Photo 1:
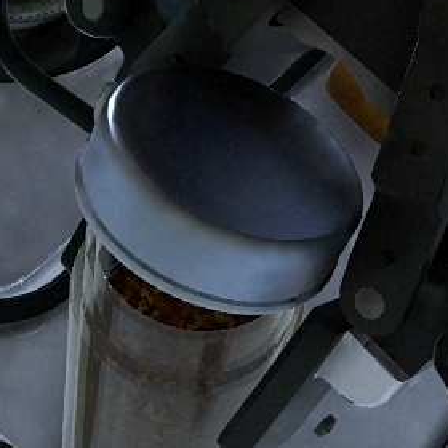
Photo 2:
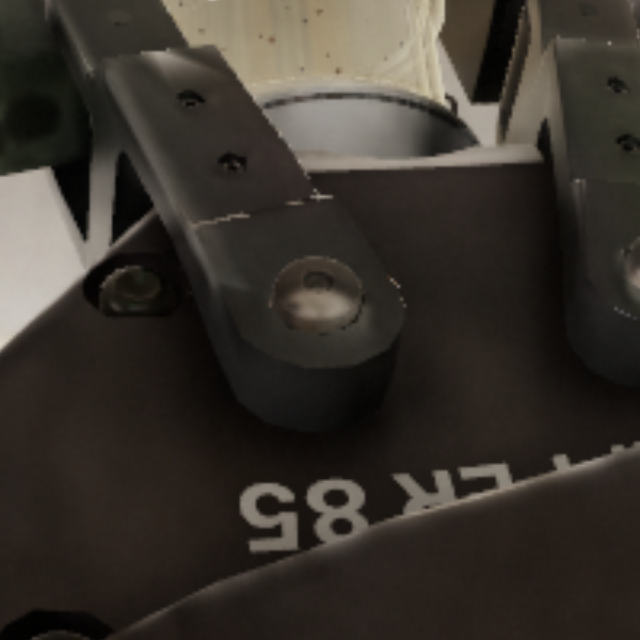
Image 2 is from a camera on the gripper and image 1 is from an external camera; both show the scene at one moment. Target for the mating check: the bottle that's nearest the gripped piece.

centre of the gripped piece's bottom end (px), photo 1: [209, 208]
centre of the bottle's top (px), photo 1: [200, 238]
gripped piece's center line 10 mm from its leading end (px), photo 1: [232, 164]
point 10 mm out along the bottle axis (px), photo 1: [207, 205]
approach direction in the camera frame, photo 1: [-0.20, 0.64, 0.75]
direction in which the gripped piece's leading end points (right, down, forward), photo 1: [-0.41, 0.75, 0.52]
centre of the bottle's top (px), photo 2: [300, 137]
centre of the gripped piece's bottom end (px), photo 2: [310, 204]
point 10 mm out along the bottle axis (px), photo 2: [307, 207]
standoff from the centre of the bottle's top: 9.5 mm
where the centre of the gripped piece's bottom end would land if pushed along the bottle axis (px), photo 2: [304, 137]
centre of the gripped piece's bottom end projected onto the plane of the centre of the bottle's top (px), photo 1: [202, 240]

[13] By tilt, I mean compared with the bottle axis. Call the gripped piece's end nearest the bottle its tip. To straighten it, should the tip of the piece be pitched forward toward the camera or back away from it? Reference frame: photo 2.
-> The tip should be pitched forward toward the camera.

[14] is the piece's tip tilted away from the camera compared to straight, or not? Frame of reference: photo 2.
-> yes

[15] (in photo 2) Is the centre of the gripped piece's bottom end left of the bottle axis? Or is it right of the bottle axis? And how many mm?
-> 0.5 mm right

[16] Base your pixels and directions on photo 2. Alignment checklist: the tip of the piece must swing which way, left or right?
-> right

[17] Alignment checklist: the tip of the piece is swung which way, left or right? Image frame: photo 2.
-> left
